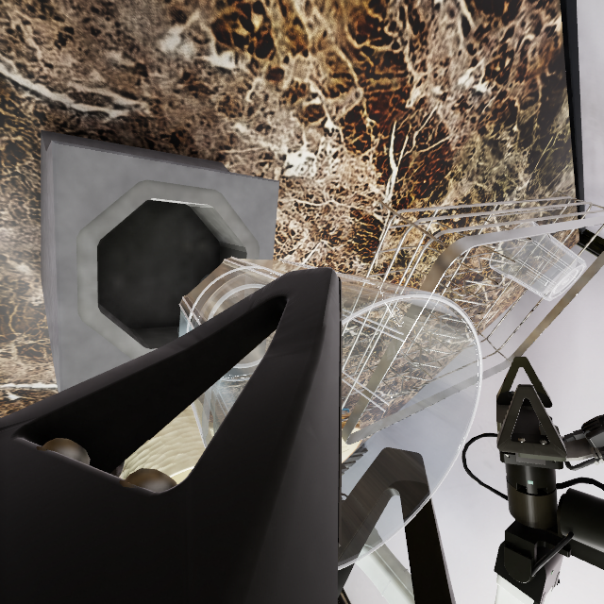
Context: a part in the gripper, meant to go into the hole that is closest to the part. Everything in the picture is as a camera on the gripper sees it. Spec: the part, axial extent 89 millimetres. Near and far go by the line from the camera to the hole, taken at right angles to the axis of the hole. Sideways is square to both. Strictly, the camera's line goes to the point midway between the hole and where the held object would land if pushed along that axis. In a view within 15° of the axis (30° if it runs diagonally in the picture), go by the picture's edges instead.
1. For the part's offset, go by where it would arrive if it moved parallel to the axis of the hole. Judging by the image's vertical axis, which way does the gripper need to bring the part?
Up

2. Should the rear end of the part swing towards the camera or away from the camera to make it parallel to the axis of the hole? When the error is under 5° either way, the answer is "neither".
neither

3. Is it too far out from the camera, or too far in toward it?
Too far out from the camera, 25 mm.

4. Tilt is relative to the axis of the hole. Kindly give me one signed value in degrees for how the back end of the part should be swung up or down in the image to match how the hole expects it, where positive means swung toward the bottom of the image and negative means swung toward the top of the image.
-6°

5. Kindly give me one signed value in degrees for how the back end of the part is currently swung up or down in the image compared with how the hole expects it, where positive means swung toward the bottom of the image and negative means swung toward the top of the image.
+6°

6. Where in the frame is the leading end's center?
[247, 325]

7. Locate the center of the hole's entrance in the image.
[179, 276]

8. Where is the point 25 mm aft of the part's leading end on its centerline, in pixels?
[272, 347]

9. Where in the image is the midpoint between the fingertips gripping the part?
[366, 381]

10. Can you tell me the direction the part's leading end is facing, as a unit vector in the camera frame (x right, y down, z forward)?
[-0.51, -0.30, 0.80]

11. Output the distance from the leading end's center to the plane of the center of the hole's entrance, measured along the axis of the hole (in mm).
38

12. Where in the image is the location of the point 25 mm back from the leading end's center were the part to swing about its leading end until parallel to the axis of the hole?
[276, 342]

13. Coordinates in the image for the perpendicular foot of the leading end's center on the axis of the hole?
[209, 291]

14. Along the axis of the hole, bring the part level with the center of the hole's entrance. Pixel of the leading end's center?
[214, 306]
